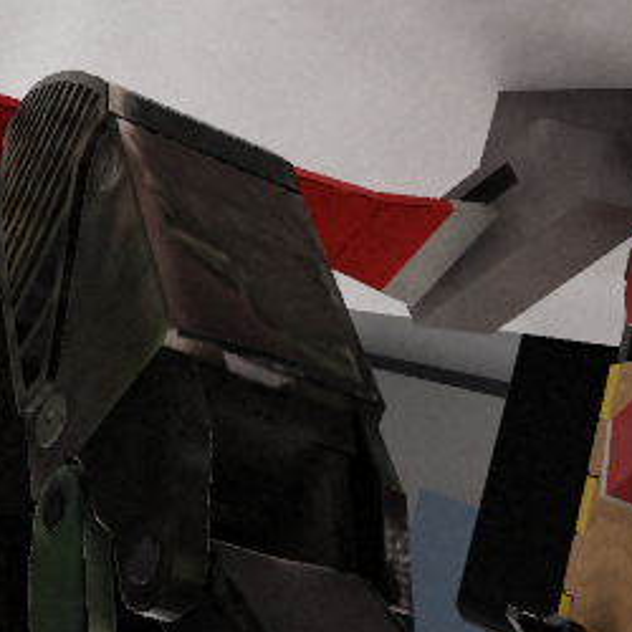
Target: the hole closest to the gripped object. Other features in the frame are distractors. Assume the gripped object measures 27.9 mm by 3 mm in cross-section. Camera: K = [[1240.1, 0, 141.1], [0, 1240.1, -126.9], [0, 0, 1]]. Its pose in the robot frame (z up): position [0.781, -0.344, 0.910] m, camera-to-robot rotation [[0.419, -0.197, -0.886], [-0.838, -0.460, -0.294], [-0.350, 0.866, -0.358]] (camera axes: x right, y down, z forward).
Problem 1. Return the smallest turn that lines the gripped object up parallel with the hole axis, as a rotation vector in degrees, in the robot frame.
[4, -1, -1]

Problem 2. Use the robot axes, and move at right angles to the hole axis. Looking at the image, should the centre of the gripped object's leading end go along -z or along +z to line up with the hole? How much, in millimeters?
9.0 mm -z

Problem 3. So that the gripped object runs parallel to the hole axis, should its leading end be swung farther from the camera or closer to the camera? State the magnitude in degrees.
1° farther

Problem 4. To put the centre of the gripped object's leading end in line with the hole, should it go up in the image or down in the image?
Up

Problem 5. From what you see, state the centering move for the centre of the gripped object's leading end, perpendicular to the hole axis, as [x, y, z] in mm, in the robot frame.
[0.8, 2.0, -9.0]

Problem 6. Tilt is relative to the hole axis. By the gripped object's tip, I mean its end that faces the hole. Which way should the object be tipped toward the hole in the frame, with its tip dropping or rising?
rising

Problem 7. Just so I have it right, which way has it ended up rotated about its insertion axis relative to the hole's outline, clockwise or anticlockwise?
Anticlockwise

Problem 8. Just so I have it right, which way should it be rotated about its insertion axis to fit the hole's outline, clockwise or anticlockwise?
Clockwise
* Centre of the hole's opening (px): [461, 211]
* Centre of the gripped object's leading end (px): [451, 256]
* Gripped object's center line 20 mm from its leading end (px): [386, 238]
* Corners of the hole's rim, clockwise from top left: [407, 239], [507, 161], [518, 181], [416, 259]
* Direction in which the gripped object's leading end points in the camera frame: [0.77, 0.34, 0.54]

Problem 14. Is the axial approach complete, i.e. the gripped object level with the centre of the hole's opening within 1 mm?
Yes
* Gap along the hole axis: 1.0 mm
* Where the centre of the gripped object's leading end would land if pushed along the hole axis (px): [454, 257]
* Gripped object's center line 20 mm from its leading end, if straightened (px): [386, 245]
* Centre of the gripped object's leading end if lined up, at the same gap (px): [458, 210]
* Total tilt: 4°
